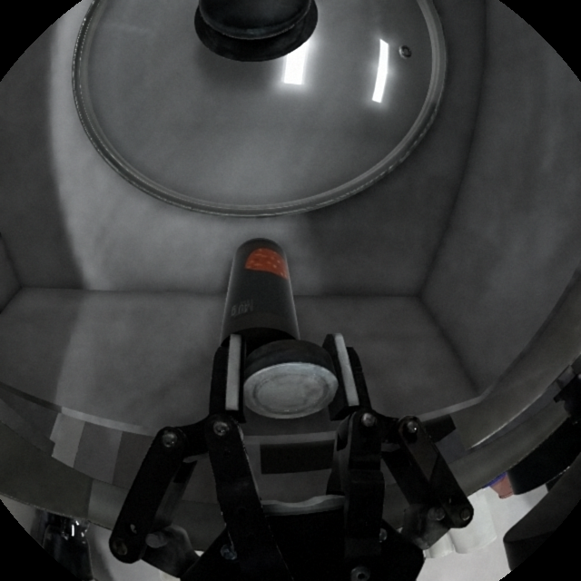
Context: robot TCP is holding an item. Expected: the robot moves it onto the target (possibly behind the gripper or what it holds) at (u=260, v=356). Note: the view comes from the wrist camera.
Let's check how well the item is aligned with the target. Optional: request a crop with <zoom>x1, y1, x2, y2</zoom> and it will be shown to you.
<zoom>160, 270, 380, 490</zoom>
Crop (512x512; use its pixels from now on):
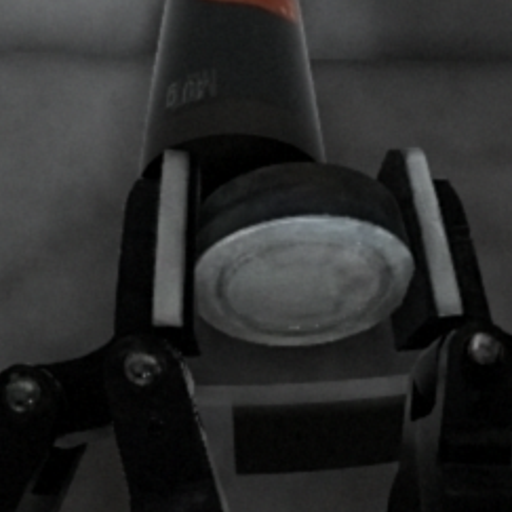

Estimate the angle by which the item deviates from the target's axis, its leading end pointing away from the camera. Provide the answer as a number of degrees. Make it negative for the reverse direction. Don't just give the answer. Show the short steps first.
If it were straight, the item would be seen about 56° from end-on
It's seen about 51° from end-on
Its rear end leans 56 - 51 = 5° toward the camera, so its leading end points away from the camera
Answer: 5

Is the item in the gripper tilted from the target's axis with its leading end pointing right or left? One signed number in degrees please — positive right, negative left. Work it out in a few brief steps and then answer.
Leading end at (297,237)
10 mm back along its center line: (301,279)
If it were straight, that would be at (302,282)
The difference has a component of 0.4 px left
At about 5.56 px/mm, that's 0.4 / 5.56 = 0.1 mm
Its rear end leans asin(0.1 / 10) = 1° that way, so its leading end points right
Answer: 1

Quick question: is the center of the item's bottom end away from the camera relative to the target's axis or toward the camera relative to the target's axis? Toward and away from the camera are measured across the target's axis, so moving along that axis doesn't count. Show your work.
Leading end at (297,237), target at (233,201)
Gap along the axis ≈ 11.3 mm
Pushed straight on, it lands at (292,191)
Its miss has a component of 5.8 px toward the camera
Scale that way ≈ 2.97 px/mm
Offset = 5.8 / 2.97 = 2.0 mm
Answer: Toward
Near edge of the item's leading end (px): (297,162)
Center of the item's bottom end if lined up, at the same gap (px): (234,246)
